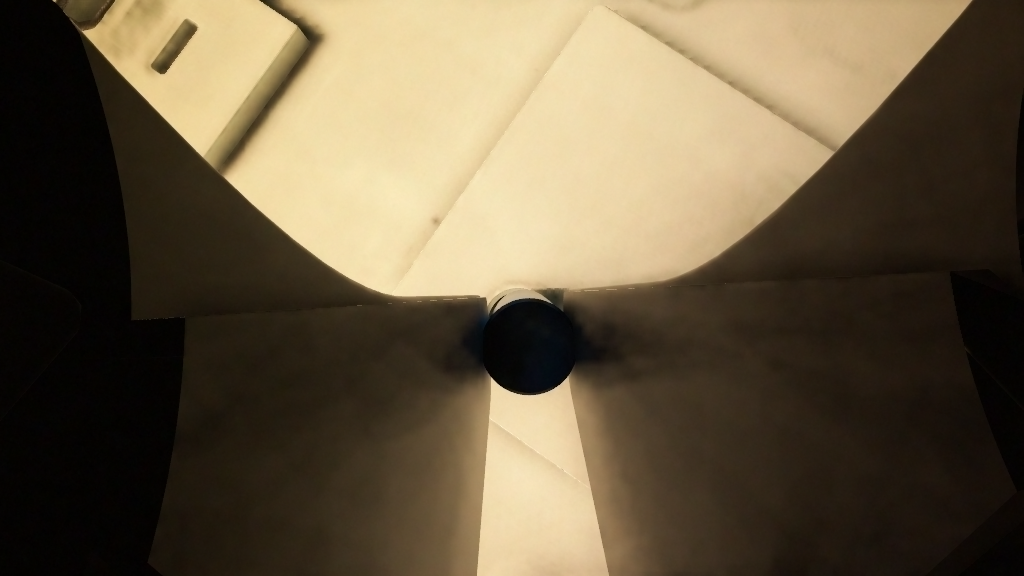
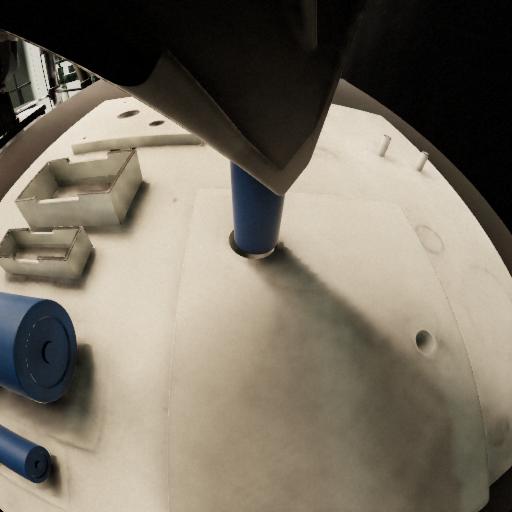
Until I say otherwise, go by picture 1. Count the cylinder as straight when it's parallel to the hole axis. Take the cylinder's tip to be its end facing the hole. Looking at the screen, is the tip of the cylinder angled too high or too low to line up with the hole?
Too high

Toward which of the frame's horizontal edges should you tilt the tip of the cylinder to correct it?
Toward the bottom edge

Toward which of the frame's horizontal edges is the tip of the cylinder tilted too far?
Toward the top edge

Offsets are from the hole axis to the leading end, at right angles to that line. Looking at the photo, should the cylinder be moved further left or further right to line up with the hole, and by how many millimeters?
Further left, 2 mm

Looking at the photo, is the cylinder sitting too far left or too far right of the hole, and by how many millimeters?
Too far right, 2 mm
